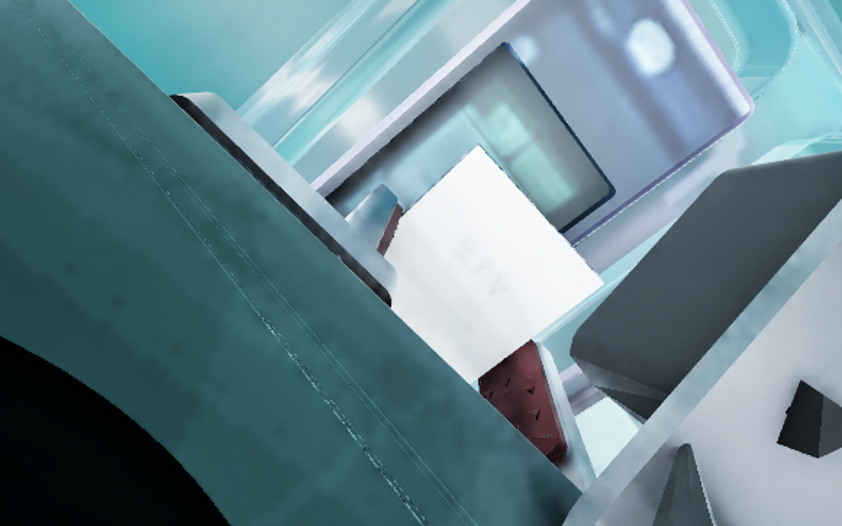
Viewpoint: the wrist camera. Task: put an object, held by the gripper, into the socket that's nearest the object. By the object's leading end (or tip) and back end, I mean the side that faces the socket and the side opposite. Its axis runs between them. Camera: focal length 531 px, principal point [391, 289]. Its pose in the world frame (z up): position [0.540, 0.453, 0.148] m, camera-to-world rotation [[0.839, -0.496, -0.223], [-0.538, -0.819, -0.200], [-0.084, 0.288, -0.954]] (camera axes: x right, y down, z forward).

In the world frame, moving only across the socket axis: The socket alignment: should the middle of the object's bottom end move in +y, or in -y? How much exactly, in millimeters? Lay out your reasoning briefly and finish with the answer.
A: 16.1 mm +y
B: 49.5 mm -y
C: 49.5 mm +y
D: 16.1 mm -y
Move right ≈ 2.8 mm, along [0.84, -0.54, 0.00]
Move down in the image ≈ -21.0 mm, along [-0.54, -0.84, 0.00]
y: 2.8 × -0.54 + -21.0 × -0.84 = 16.1 mm
Final answer: A
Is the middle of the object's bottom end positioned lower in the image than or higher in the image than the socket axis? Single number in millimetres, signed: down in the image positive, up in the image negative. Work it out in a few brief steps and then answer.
Leading end at [430, 304], socket at [444, 214]
Gap along the axis ≈ 6.1 mm
Pushed straight in, it lands at [430, 297]
Its miss has a component of 82.8 px down in the image
Scale that way ≈ 3.94 px/mm
Offset = 82.8 / 3.94 = 21.0 mm
Final answer: 21.0
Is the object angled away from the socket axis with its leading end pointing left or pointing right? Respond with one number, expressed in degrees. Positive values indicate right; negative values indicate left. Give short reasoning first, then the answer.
Leading end at [430, 304]
10 mm back along its center line: [428, 322]
If it were straight, that would be at [429, 318]
The difference has a component of 1.6 px left
At about 4.46 px/mm, that's 1.6 / 4.46 = 0.4 mm
Its back end leans asin(0.4 / 10) = 2° that way, so its leading end points right
Final answer: 2
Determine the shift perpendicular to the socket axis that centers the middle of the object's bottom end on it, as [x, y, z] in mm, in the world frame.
[13.7, 16.2, 0.0]
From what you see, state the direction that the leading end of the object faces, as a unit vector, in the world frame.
[0.08, 0.06, -1.00]
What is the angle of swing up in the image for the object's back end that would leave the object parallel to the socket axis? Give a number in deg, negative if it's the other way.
5
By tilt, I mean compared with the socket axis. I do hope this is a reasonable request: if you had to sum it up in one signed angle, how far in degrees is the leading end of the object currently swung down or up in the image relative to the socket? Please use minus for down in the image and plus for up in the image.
+5°
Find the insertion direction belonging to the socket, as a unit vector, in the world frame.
[0.00, 0.00, -1.00]
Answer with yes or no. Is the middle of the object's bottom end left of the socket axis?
Yes
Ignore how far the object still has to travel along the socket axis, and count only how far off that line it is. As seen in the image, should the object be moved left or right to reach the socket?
Right
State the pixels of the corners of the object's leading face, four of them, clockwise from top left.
[279, 329], [477, 141], [600, 276], [393, 432]
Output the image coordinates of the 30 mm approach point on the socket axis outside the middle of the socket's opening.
[446, 239]
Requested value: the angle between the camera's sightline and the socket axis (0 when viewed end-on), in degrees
9°
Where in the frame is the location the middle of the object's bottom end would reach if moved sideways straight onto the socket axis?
[444, 218]
